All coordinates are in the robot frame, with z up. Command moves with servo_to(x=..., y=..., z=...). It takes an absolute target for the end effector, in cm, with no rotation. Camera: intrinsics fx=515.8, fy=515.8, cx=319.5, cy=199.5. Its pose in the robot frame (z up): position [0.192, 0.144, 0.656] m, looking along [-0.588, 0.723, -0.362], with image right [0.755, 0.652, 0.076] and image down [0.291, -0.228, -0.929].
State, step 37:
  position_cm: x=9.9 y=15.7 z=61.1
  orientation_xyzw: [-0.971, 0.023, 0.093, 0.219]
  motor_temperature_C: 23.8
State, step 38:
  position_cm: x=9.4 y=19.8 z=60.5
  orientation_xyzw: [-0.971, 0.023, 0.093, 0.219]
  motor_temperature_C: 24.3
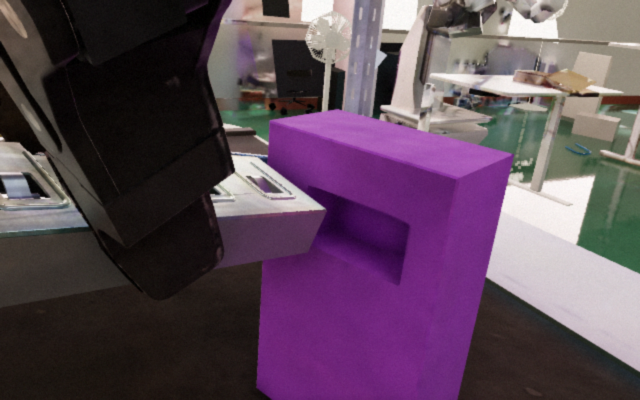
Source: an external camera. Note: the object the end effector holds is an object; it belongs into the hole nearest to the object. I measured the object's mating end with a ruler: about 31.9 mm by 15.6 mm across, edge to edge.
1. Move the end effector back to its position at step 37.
servo_to(x=9.9, y=15.7, z=61.1)
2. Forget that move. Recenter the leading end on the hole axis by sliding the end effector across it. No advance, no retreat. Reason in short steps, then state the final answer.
Now at x=9.4 y=19.8 z=60.5
Move by x=2.4 y=0.0 z=-0.2
x: 9.4 + 2.4 = 11.8
y: 19.8 + 0.0 = 19.8
z: 60.5 - 0.2 = 60.3
Answer: servo_to(x=11.8, y=19.8, z=60.3)
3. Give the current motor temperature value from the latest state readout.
24.3 C
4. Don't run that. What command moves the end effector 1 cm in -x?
servo_to(x=8.4, y=19.8, z=60.5)
